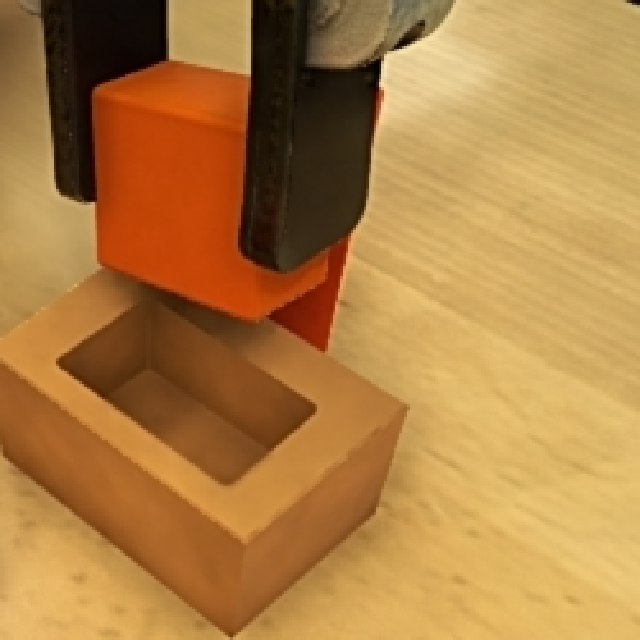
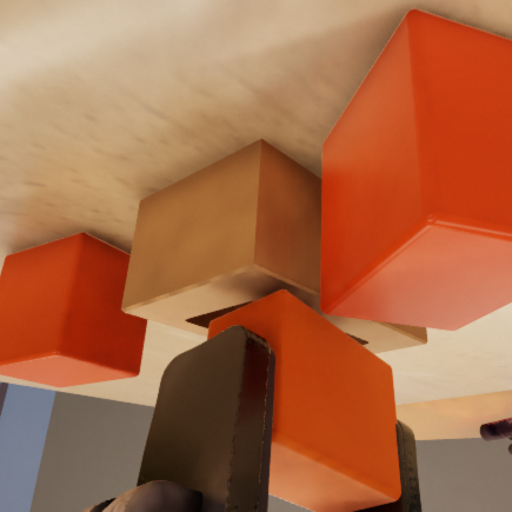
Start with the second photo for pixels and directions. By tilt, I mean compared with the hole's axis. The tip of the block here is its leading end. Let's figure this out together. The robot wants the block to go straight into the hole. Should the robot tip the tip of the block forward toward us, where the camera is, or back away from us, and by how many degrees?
Forward toward us, 15 degrees.

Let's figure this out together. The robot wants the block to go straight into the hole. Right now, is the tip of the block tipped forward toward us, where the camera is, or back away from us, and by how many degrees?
Back away from us, 15 degrees.

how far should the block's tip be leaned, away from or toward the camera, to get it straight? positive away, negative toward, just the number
-15°

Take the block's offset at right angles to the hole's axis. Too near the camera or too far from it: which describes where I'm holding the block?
Too near the camera.

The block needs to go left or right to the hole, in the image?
Left

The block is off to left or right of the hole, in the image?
Right
